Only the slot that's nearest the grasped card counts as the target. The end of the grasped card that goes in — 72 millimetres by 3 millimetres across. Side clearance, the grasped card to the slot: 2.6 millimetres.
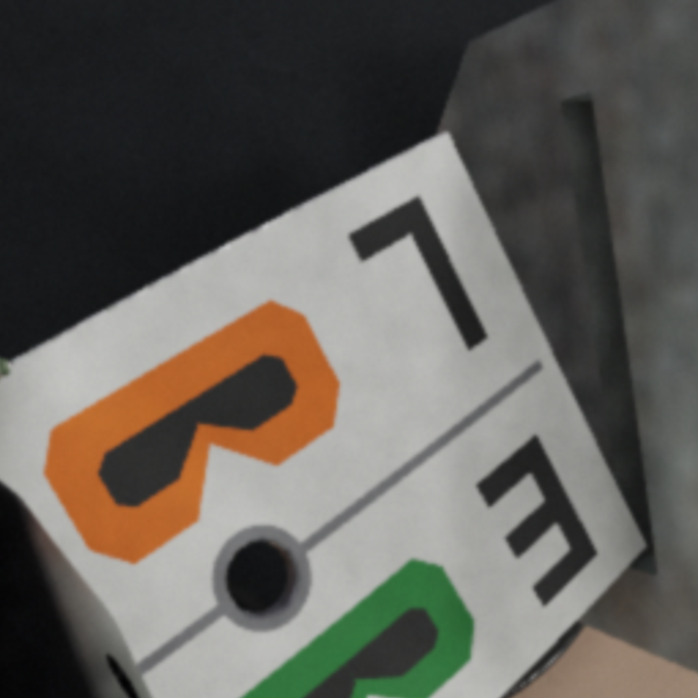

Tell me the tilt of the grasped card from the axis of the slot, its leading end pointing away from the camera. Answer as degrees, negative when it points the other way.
8
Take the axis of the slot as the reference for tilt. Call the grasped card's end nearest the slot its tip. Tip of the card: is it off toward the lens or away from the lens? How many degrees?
Away from the lens, 8°
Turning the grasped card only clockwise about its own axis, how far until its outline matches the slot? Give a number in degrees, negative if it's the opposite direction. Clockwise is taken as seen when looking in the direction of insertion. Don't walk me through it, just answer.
3
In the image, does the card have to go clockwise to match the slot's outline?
Yes.
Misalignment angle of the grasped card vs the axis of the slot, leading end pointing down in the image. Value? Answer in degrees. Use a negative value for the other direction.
-20
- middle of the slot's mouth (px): (610, 341)
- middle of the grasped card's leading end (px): (547, 354)
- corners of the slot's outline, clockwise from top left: (560, 100), (590, 90), (657, 576), (626, 566)
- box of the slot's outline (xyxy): [560, 90, 657, 576]
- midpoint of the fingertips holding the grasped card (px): (86, 668)
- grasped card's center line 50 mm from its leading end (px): (288, 553)
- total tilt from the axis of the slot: 21 degrees
